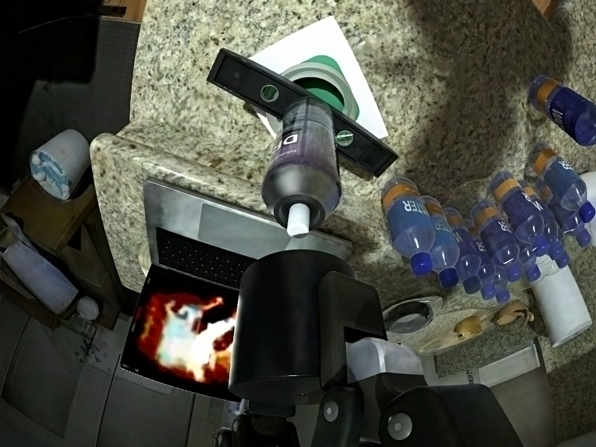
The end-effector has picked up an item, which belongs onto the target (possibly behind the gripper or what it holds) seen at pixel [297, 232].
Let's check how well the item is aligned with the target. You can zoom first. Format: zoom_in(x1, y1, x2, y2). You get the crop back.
zoom_in(210, 180, 400, 370)
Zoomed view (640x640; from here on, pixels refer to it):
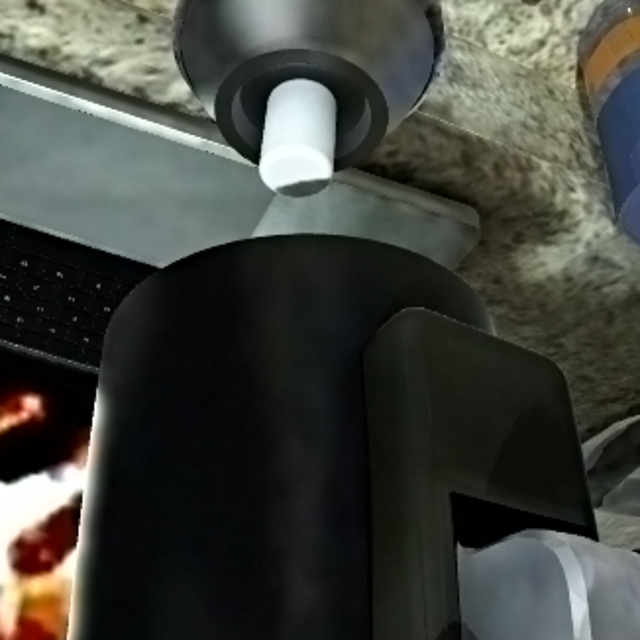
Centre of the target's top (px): [295, 177]
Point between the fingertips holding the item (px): [322, 448]
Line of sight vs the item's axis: 55°
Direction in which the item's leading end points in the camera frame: [-0.03, -0.65, 0.76]
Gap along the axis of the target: 36.5 mm
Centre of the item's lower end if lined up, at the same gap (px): [276, 377]
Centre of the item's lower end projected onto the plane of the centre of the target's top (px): [315, 164]
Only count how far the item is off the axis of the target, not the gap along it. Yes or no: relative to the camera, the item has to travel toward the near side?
No
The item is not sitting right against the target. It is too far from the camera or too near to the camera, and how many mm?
Too near to the camera, by 3.4 mm.
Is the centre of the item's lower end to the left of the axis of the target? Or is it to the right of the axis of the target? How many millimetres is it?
Right, 3.0 mm
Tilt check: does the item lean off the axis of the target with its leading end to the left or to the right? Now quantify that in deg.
Left, 5°
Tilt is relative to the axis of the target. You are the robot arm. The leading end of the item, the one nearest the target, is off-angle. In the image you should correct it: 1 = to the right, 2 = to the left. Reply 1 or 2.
1
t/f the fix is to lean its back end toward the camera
false
